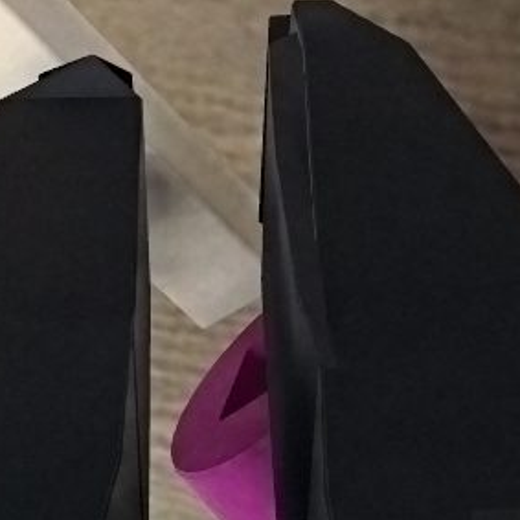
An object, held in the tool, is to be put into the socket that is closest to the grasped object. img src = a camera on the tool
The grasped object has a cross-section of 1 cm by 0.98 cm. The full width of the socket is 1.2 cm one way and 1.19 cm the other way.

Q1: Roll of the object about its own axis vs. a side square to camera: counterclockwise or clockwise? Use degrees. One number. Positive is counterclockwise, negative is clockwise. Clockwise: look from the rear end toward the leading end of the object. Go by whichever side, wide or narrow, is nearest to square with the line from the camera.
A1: -29
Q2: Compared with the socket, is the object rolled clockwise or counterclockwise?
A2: Counterclockwise
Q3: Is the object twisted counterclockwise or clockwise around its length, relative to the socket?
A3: Counterclockwise
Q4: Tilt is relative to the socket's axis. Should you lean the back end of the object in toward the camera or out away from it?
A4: away
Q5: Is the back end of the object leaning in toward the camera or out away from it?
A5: toward
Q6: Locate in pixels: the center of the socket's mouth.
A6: [276, 355]
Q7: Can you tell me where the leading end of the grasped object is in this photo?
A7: [241, 271]
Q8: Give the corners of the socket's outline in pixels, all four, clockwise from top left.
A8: [248, 347], [331, 292], [308, 365], [217, 423]
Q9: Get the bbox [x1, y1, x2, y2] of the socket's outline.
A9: [217, 292, 331, 423]
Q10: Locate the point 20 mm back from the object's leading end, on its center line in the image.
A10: [112, 145]
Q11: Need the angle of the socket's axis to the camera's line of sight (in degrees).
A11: 72
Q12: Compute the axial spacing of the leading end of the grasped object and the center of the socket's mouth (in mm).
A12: 8
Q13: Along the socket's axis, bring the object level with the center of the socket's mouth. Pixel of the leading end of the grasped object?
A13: [296, 333]
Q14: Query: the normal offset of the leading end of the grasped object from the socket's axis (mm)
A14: 3
